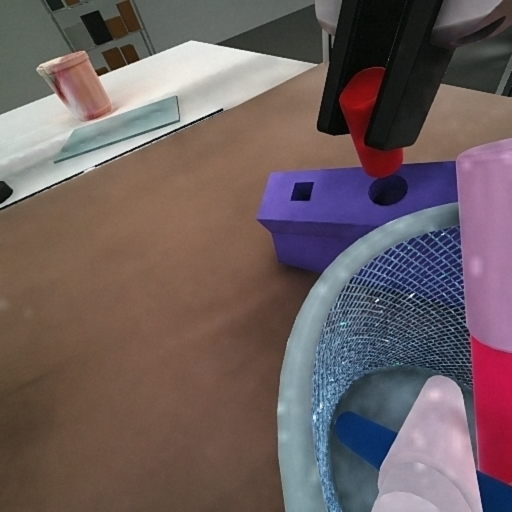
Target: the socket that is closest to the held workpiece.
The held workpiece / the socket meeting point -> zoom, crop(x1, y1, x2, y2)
crop(270, 20, 510, 260)
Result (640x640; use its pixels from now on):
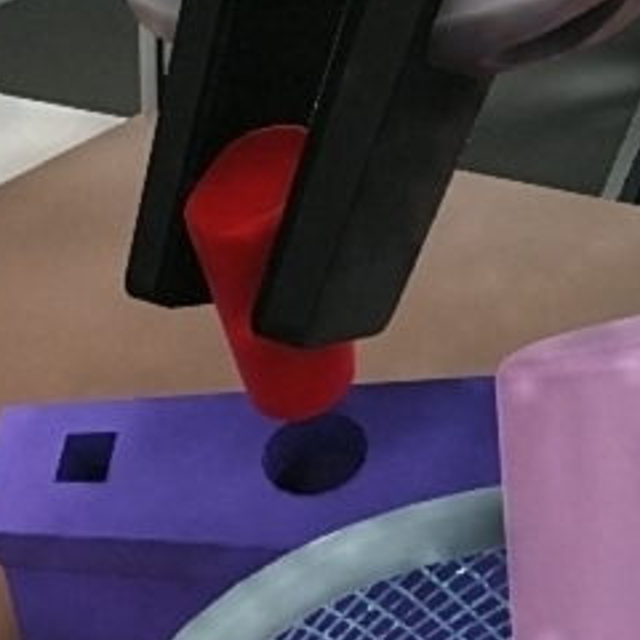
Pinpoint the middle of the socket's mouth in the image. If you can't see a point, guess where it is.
(313, 453)
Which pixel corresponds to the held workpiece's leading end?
(300, 382)
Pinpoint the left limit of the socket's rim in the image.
(261, 465)
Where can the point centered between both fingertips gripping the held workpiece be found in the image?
(252, 308)
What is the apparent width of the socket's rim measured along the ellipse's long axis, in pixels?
108
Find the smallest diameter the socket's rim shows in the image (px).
80
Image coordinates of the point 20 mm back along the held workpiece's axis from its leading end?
(279, 296)
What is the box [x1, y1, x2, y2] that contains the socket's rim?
[262, 412, 367, 495]
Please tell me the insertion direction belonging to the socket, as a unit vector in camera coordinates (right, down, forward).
[0.49, 0.33, 0.81]
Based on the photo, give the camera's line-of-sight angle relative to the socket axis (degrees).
32
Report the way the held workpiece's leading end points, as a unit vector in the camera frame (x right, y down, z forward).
[0.52, 0.28, 0.81]
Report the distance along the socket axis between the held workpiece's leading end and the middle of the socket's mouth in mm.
18 mm
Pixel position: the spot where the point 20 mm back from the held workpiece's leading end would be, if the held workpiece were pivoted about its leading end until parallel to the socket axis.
(284, 289)
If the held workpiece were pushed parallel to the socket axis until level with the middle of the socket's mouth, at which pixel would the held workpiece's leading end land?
(311, 445)
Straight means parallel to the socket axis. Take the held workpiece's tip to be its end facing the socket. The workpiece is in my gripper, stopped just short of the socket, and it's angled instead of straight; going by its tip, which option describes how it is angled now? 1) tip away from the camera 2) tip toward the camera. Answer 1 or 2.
1
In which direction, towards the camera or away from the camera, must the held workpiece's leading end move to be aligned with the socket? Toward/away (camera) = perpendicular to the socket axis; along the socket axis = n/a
Towards
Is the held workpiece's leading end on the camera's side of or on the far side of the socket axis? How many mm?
2 mm to the far side
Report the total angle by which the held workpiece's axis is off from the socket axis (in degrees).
3
